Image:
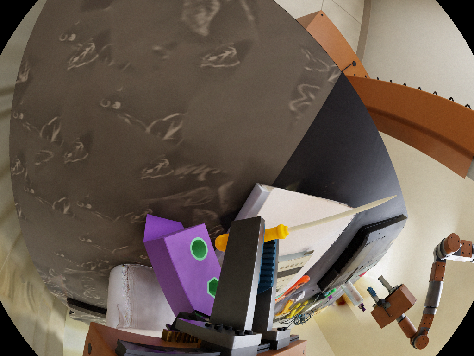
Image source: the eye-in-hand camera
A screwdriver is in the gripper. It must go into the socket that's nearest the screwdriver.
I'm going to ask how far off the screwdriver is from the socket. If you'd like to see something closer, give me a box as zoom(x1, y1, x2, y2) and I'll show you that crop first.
zoom(150, 210, 250, 310)
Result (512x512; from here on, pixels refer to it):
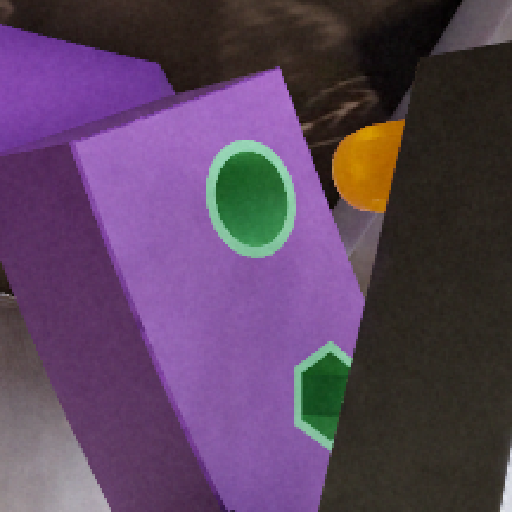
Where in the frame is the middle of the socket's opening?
(252, 198)
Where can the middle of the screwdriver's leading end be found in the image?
(347, 173)
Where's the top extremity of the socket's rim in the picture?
(244, 150)
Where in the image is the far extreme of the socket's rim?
(286, 193)
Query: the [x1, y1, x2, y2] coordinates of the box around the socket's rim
[215, 151, 287, 246]
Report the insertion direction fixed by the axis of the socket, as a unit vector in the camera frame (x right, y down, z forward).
[-0.80, 0.34, 0.49]
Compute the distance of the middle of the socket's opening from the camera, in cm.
17.3 cm
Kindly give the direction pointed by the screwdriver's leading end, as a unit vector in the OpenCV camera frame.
[-0.83, 0.32, 0.46]
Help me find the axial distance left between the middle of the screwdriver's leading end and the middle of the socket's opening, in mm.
27 mm
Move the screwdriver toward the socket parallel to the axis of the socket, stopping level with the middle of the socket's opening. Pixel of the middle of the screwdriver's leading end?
(234, 191)
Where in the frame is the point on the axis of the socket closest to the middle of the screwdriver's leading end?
(365, 181)
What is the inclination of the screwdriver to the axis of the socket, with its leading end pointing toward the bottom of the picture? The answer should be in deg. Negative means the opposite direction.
-1
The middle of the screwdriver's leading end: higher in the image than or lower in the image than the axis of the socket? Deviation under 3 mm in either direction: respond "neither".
neither
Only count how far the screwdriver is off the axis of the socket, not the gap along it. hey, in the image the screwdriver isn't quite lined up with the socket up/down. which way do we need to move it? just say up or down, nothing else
down
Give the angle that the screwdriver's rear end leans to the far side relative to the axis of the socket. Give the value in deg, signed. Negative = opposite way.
3
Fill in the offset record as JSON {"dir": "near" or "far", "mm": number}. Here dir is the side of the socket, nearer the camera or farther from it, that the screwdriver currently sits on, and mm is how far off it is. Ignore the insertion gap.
{"dir": "near", "mm": 4}
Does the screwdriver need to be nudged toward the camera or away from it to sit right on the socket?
Away from it
